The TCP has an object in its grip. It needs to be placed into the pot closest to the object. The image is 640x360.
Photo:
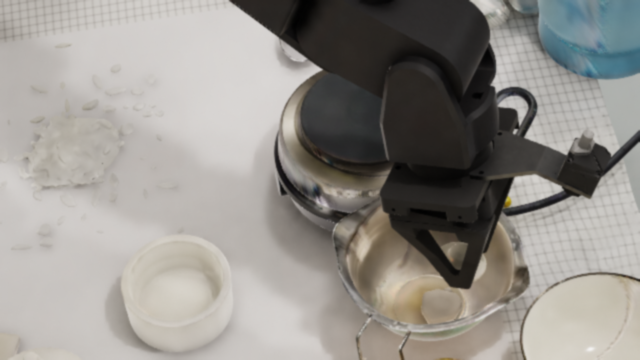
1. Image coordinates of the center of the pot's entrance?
[430, 256]

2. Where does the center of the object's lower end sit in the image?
[459, 266]

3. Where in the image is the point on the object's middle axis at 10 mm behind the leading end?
[461, 256]

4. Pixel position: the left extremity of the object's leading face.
[433, 264]

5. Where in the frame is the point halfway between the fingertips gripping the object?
[468, 268]

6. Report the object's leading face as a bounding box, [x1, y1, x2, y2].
[434, 247, 484, 285]

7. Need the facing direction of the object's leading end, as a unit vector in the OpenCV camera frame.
[-0.09, 0.71, 0.70]

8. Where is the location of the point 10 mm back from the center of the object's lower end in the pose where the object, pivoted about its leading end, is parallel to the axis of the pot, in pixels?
[459, 257]

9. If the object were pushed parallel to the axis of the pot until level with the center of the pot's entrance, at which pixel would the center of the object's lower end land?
[459, 269]

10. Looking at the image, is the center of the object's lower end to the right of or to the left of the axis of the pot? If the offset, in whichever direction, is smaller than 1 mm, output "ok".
Right

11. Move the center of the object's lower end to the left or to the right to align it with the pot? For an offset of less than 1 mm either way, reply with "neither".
Left

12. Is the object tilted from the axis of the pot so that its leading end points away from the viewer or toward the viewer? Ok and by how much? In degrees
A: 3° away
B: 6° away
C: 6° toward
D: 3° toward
C

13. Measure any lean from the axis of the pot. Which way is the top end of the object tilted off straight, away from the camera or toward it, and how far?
Away from the camera, 6 degrees

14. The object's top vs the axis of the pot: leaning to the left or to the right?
Right

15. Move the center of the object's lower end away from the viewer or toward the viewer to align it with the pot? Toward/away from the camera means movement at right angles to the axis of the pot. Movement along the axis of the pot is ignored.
Away

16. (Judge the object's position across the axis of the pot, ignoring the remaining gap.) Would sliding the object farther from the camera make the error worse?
No
